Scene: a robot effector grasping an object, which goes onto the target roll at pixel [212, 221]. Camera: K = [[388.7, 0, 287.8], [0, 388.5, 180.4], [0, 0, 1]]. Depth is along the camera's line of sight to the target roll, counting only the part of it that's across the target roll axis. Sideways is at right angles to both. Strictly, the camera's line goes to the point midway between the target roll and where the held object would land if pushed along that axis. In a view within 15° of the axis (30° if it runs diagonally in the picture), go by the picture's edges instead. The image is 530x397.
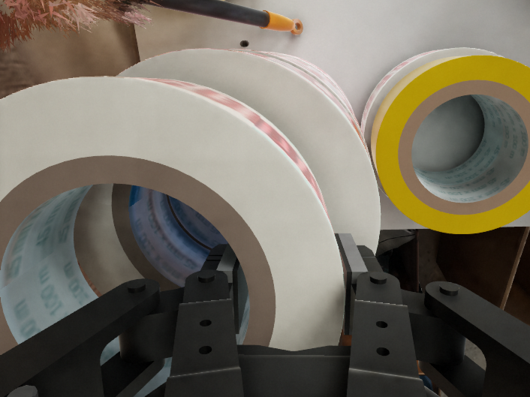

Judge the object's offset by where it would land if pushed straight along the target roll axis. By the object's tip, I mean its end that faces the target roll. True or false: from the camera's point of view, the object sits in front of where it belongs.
False
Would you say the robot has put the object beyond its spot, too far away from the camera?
Yes
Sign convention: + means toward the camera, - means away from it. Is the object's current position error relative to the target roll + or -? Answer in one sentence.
The error is -.
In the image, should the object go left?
No
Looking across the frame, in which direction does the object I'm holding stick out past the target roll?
To the left.
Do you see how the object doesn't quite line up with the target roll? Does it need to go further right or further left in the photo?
It needs to go further right.
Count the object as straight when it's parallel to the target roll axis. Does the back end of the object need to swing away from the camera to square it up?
Yes
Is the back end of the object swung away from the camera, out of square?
No
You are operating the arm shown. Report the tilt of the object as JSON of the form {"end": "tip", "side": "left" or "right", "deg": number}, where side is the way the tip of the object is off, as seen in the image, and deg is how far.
{"end": "tip", "side": "left", "deg": 3}
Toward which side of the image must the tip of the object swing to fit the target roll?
Right
